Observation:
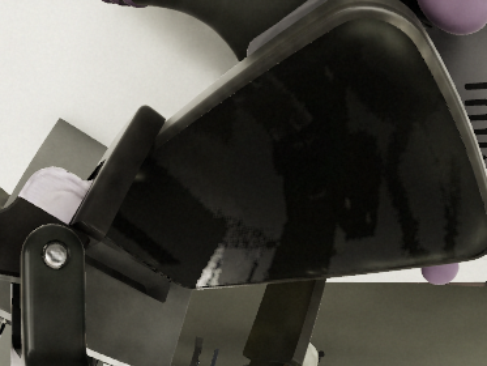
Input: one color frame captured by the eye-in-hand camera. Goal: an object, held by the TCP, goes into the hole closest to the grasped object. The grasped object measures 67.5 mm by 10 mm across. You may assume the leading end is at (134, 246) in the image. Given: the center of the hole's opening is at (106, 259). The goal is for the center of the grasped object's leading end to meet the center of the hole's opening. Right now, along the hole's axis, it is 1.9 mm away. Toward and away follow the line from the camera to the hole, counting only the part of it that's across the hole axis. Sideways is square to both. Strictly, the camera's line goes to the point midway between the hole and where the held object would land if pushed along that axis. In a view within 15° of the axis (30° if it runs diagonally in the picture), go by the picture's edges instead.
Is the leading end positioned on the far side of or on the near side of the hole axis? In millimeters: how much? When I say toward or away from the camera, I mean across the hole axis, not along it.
Far side, 14.8 mm
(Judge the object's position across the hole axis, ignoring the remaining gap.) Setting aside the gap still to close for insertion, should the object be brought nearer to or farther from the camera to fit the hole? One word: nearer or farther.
nearer
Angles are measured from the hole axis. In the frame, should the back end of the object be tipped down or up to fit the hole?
up
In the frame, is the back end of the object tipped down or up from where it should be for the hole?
down
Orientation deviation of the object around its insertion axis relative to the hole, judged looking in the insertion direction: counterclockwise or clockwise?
clockwise
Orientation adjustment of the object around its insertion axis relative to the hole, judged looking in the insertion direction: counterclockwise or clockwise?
counterclockwise
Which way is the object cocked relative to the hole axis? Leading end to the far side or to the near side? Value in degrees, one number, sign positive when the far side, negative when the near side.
5
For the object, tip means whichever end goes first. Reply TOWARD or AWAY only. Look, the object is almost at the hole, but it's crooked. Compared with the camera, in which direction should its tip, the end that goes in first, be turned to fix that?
TOWARD
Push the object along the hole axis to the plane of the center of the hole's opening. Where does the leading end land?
(132, 247)
